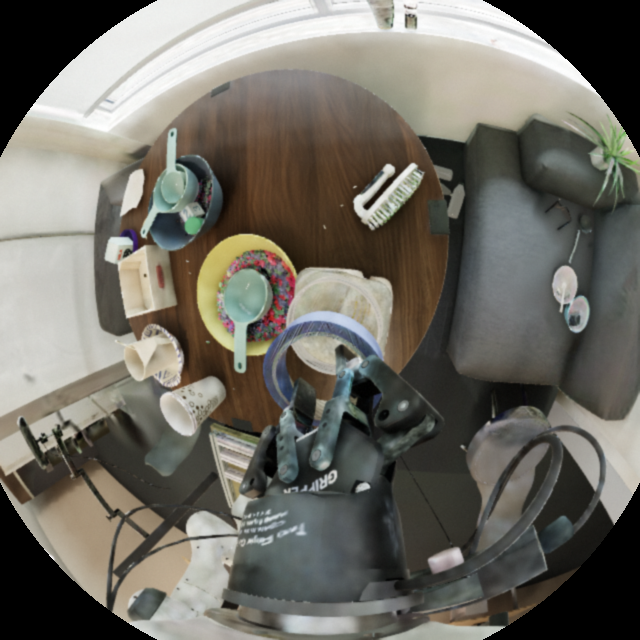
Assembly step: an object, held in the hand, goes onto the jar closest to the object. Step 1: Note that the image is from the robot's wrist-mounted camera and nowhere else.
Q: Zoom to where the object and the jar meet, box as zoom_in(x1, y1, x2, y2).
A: zoom_in(180, 240, 450, 510)
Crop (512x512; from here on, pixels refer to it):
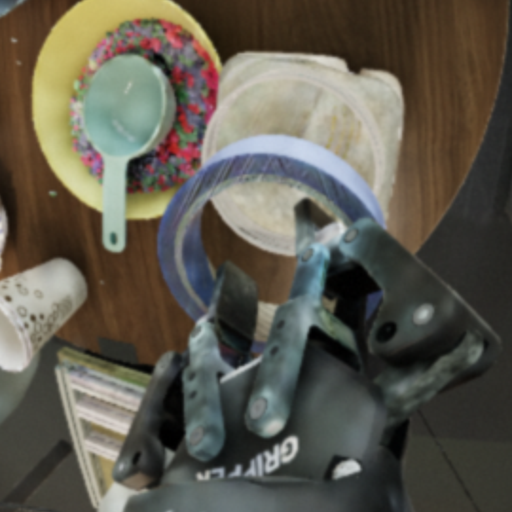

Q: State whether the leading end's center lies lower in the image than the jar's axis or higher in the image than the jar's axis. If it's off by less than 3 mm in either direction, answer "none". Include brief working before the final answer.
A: Leading end at (277, 238), jar at (286, 169)
Gap along the axis ≈ 12.9 mm
Pushed straight on, it lands at (284, 228)
Its miss has a component of 59.7 px down in the image
Scale that way ≈ 2.01 px/mm
Offset = 59.7 / 2.01 = 29.7 mm
Answer: Lower

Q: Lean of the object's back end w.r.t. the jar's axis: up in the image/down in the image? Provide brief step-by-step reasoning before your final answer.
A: Leading end at (277, 238)
20 mm back along its center line: (270, 260)
If it were straight, that would be at (265, 256)
The difference has a component of 4.2 px down in the image
At about 2.14 px/mm, that's 4.2 / 2.14 = 2.0 mm
Its back end leans asin(2.0 / 20) = 6° that way, so its leading end points up in the image
Answer: Down

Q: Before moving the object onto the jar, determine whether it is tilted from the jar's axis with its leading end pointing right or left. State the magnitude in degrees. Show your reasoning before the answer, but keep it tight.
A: Leading end at (277, 238)
20 mm back along its center line: (270, 260)
If it were straight, that would be at (265, 256)
The difference has a component of 4.2 px right
At about 2.31 px/mm, that's 4.2 / 2.31 = 1.8 mm
Its back end leans asin(1.8 / 20) = 5° that way, so its leading end points left
Answer: 5° left

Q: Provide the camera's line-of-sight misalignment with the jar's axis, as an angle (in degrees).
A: 19

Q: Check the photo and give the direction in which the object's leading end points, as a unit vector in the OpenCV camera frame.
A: [0.19, -0.30, 0.94]

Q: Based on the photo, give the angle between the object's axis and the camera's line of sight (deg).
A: 30

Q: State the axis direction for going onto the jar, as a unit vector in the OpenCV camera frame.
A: [0.28, -0.20, 0.94]

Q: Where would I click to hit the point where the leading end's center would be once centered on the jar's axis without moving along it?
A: (279, 176)
